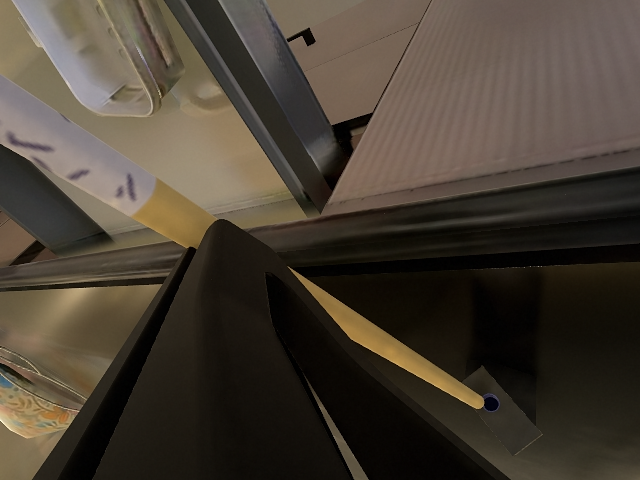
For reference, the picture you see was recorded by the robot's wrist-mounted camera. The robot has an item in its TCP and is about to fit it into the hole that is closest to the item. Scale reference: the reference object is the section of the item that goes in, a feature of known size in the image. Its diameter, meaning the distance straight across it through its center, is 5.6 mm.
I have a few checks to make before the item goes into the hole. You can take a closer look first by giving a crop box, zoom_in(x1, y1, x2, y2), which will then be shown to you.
zoom_in(410, 340, 510, 440)
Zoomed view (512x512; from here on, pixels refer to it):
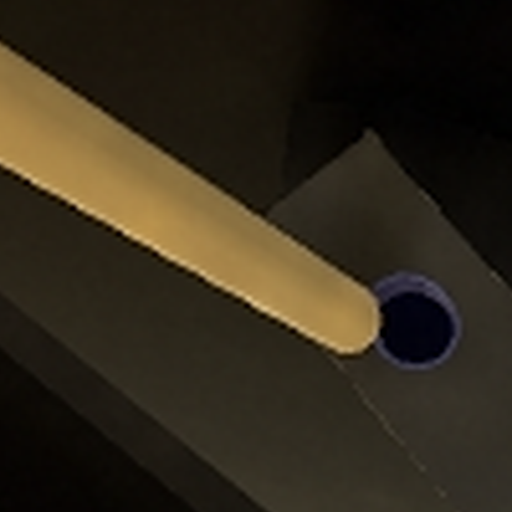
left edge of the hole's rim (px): (368, 321)
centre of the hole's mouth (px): (410, 320)
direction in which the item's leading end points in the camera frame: [0.62, 0.48, 0.61]
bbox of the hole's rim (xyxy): [368, 277, 454, 364]
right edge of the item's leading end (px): (385, 316)
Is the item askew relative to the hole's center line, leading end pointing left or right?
right
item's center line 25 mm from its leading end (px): (218, 238)
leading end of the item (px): (350, 319)
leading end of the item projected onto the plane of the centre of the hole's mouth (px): (353, 321)
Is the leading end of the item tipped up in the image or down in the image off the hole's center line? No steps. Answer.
down
